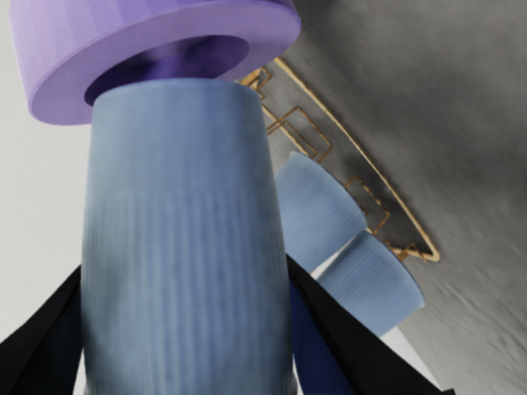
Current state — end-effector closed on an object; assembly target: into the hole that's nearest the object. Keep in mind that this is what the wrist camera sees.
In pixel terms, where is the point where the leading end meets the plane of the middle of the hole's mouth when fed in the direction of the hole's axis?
[167, 72]

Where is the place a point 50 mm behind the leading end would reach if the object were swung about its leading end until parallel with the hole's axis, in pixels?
[221, 234]

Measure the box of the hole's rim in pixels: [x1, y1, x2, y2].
[84, 35, 249, 108]

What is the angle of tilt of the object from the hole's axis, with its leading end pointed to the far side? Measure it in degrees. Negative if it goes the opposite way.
0

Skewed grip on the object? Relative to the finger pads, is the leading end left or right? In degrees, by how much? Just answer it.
Left, 1°

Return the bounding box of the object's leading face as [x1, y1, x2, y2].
[93, 76, 259, 114]

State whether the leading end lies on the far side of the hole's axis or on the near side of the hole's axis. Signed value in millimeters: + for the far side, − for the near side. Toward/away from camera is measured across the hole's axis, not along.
-4.3

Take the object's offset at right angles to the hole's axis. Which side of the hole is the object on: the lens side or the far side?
the lens side

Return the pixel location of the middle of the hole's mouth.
[168, 75]

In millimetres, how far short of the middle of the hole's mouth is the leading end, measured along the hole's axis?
10.7 mm

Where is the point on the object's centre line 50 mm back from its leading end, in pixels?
[182, 241]

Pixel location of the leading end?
[177, 99]

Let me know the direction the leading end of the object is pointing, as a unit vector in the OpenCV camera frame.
[-0.04, -0.99, -0.12]

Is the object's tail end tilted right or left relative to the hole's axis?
Left

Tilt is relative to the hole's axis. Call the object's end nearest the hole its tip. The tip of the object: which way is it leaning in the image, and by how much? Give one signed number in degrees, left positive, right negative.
-16°
